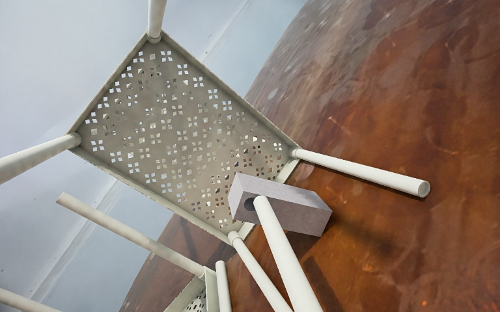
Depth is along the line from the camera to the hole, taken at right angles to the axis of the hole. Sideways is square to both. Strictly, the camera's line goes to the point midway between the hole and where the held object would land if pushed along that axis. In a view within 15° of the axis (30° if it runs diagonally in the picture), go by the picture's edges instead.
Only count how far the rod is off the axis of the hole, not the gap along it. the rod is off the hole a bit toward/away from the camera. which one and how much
toward, 2.1 mm

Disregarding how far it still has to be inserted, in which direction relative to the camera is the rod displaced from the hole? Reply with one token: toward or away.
toward

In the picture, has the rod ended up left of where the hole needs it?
No

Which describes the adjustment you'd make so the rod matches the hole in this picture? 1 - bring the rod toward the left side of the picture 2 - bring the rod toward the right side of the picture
1

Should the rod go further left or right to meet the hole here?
left
